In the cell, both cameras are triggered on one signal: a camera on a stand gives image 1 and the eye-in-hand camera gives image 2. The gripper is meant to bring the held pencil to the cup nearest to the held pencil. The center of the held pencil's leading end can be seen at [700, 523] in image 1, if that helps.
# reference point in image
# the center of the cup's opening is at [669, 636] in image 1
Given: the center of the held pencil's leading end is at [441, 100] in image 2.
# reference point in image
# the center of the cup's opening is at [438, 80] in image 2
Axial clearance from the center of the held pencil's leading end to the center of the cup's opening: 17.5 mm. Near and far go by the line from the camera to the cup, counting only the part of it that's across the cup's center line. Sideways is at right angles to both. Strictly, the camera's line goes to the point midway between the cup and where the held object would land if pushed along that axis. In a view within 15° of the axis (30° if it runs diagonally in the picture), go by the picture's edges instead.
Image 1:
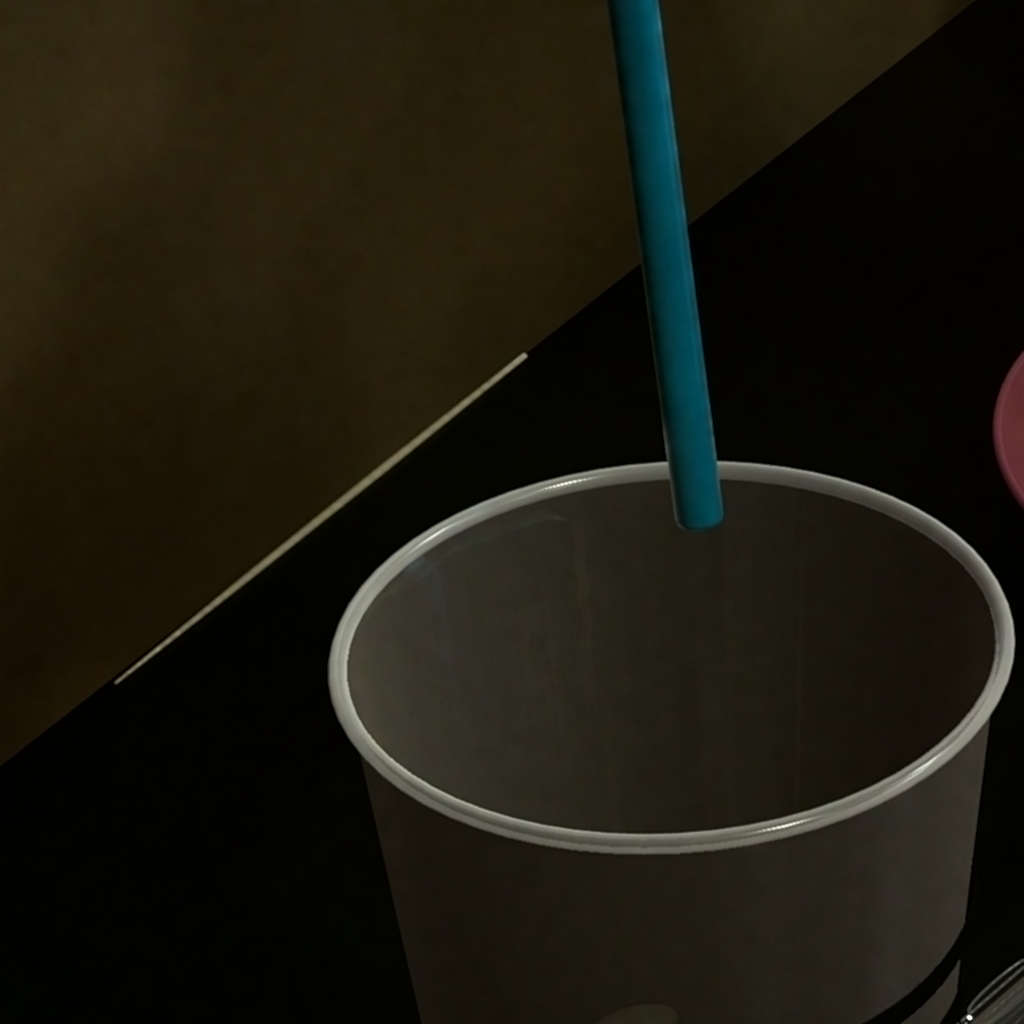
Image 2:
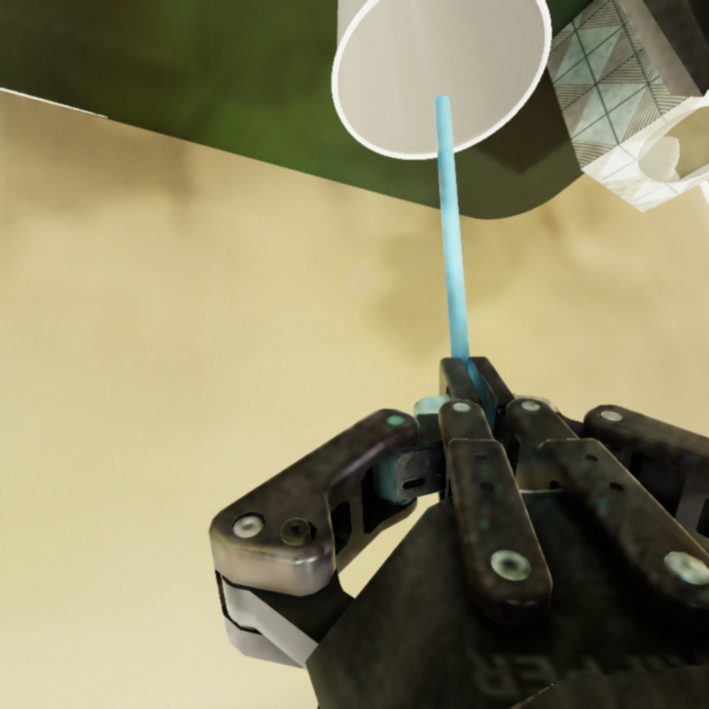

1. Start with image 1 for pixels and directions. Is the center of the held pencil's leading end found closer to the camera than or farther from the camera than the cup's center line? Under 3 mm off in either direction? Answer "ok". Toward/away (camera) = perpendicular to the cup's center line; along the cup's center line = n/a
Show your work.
Image 1: leading end at [700, 523], cup at [669, 636]
Image 2: leading end at [441, 100], cup at [438, 80]
Let g be the gap along the axis, d the offset away from image 1's camera, and s the offset to the right in image 1
s ≈ 5.3 mm
In image 1 it looks 15.6 mm out along the axis: 0.84 g + 0.55 d = 15.6
In image 2 it looks -0.7 mm across the axis (right is positive): -0.97 d + 0.24 s = -0.7
Solving: g = 17.2 mm, d = 2.0 mm
Final answer: ok
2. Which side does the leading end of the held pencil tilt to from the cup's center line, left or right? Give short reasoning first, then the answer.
Leading end at [700, 523]
50 mm back along its center line: [657, 193]
If it were straight, that would be at [681, 206]
The difference has a component of 23.2 px left
At about 7.43 px/mm, that's 23.2 / 7.43 = 3.1 mm
Its tail end leans asin(3.1 / 50) = 4° that way, so its leading end points right
Final answer: right
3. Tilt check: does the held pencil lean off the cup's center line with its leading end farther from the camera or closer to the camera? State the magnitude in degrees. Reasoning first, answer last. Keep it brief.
If it were straight, the held pencil would be seen about 58° from end-on
It's seen about 64° from end-on
Its tail end leans 64 - 58 = 6° farther from the camera, so its leading end points closer to the camera
Final answer: closer, 6°
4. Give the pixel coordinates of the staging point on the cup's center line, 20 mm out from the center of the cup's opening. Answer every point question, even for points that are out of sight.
[661, 517]
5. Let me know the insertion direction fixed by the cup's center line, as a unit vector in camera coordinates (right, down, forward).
[0.08, 0.85, 0.52]
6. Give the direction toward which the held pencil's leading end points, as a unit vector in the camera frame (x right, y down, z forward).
[0.14, 0.89, 0.43]
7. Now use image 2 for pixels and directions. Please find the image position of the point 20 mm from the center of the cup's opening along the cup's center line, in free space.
[446, 113]
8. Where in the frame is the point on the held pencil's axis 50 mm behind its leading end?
[448, 199]
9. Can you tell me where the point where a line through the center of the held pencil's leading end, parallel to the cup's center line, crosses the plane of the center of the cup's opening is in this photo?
[435, 71]
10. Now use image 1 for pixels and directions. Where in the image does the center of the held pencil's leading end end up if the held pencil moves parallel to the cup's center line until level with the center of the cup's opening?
[706, 626]
